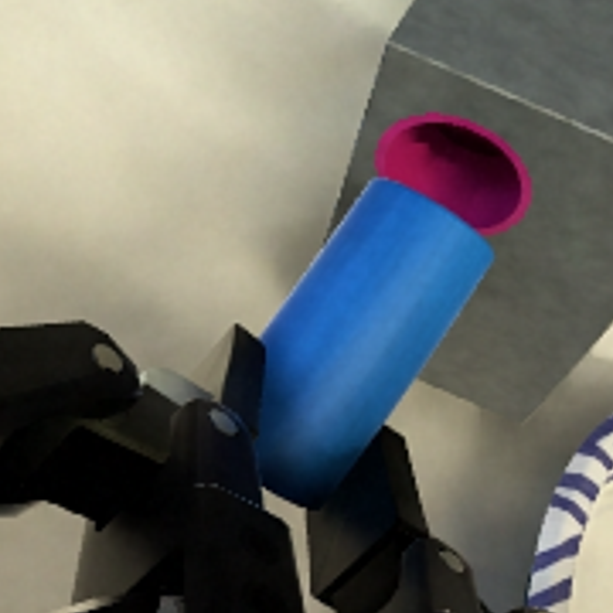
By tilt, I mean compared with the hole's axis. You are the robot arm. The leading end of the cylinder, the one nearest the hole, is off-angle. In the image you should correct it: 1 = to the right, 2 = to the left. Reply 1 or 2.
2

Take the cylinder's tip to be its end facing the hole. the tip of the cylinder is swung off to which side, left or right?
right

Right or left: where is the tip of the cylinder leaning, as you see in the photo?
right

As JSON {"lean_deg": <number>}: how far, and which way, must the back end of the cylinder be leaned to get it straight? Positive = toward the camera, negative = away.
{"lean_deg": 29}

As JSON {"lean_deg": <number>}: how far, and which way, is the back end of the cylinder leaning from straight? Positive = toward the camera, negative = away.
{"lean_deg": -29}

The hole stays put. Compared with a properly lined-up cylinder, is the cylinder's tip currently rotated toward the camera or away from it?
The tip is rotated 29° toward the camera.
